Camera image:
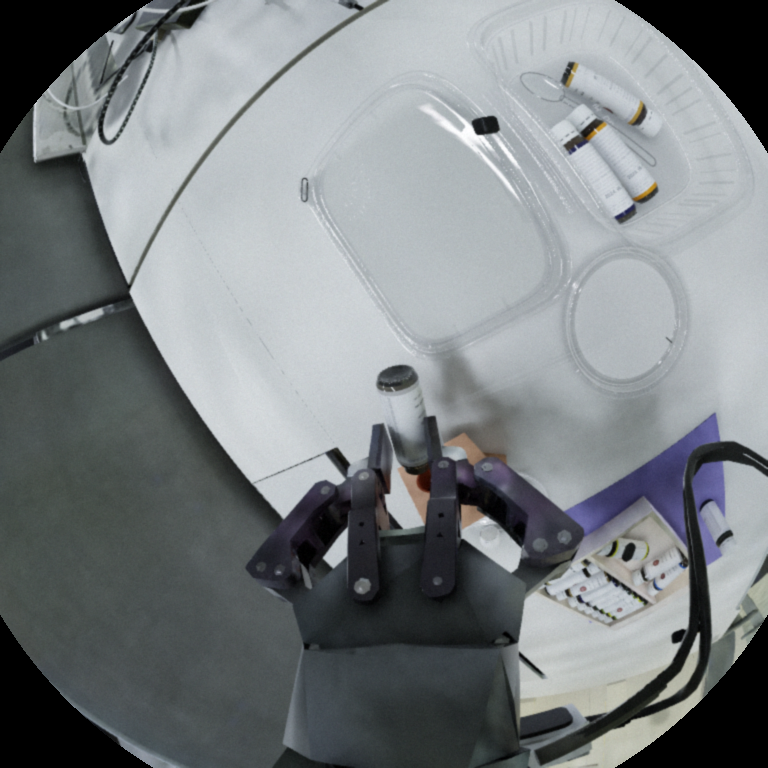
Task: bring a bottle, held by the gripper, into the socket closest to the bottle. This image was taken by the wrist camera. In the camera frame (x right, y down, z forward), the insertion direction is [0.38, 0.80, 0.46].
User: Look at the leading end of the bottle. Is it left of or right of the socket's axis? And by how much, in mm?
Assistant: 7.1 mm left
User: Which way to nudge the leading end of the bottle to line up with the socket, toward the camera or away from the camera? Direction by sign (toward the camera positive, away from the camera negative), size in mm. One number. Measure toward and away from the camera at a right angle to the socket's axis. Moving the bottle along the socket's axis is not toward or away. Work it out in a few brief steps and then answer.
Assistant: Leading end at [417, 465], socket at [434, 477]
Gap along the axis ≈ 25.2 mm
Pushed straight in, it lands at [428, 487]
Its miss has a component of 6.3 px toward the camera
Scale that way ≈ 1.01 px/mm
Offset = 6.3 / 1.01 = 6.2 mm
So: -6.2
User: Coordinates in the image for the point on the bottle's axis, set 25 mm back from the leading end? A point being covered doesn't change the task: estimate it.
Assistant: [410, 436]
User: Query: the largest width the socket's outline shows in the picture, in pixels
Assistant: 34
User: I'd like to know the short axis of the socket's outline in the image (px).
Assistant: 25
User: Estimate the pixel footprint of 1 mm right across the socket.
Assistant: 1.4
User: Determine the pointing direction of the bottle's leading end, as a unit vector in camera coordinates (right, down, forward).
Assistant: [0.23, 0.85, 0.48]
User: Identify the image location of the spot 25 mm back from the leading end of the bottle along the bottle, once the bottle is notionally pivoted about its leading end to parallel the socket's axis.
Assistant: [404, 438]
